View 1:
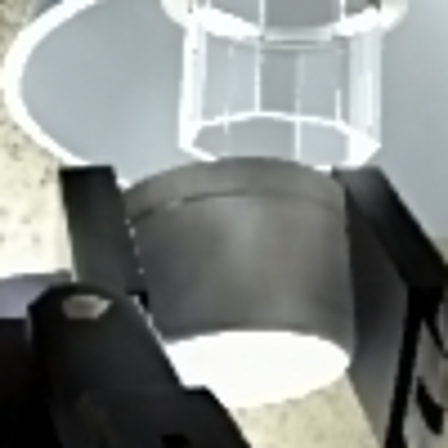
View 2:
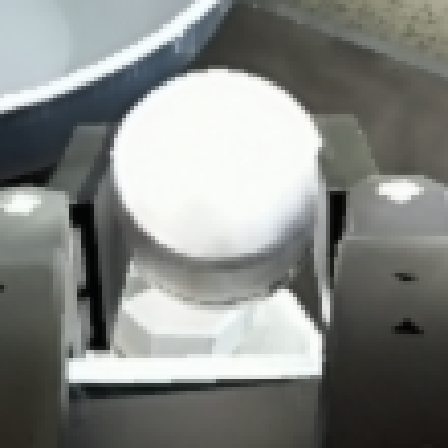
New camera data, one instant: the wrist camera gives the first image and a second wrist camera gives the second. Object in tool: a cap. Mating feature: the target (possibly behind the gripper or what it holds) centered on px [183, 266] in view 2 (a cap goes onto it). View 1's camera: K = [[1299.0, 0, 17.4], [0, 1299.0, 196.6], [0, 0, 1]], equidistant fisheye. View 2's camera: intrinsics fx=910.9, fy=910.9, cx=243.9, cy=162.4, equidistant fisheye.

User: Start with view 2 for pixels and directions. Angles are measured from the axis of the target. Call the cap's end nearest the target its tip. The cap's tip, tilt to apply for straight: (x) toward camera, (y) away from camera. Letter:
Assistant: x
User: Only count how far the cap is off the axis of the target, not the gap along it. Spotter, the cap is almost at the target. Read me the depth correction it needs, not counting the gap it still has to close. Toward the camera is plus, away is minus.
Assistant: +5.5 mm
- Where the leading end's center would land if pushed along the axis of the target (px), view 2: [216, 241]
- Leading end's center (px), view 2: [220, 215]
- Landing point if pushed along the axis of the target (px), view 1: [229, 151]
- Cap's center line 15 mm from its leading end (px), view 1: [234, 320]
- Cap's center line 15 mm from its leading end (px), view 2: [216, 183]
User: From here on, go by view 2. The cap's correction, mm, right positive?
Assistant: -4.8 mm
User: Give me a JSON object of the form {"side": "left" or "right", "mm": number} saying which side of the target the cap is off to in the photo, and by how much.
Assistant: {"side": "right", "mm": 4.8}
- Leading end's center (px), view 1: [224, 212]
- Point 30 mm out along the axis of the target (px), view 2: [193, 163]
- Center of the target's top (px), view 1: [276, 146]
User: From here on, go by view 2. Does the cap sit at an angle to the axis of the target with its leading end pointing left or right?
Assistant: Right
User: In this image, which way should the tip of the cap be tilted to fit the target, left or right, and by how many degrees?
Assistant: Left, 5 degrees
